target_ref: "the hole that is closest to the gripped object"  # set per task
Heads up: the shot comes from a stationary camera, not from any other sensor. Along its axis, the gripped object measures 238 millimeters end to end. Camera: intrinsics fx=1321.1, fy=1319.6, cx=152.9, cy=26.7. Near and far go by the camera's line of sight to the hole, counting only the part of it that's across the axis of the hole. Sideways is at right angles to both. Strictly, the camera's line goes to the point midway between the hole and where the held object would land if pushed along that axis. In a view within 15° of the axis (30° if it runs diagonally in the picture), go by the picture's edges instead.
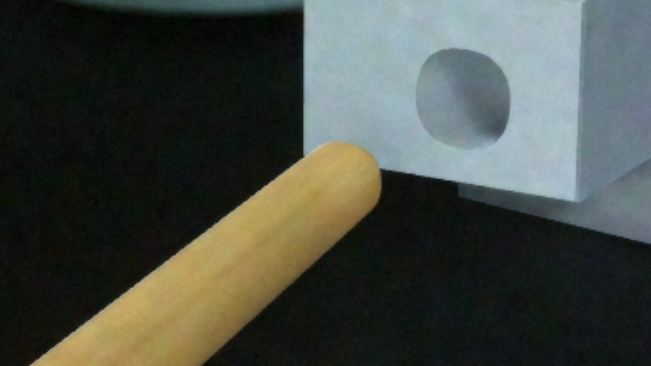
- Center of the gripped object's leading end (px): (352, 171)
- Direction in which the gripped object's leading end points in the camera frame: [0.60, -0.33, 0.73]
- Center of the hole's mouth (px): (461, 99)
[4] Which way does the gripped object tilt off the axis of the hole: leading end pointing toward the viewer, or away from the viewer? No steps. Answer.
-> Toward
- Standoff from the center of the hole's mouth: 23 mm
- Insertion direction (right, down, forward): [0.62, -0.13, 0.77]
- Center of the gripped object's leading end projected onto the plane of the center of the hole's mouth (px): (466, 123)
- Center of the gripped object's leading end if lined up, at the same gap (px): (347, 143)
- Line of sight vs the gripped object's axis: 39 degrees
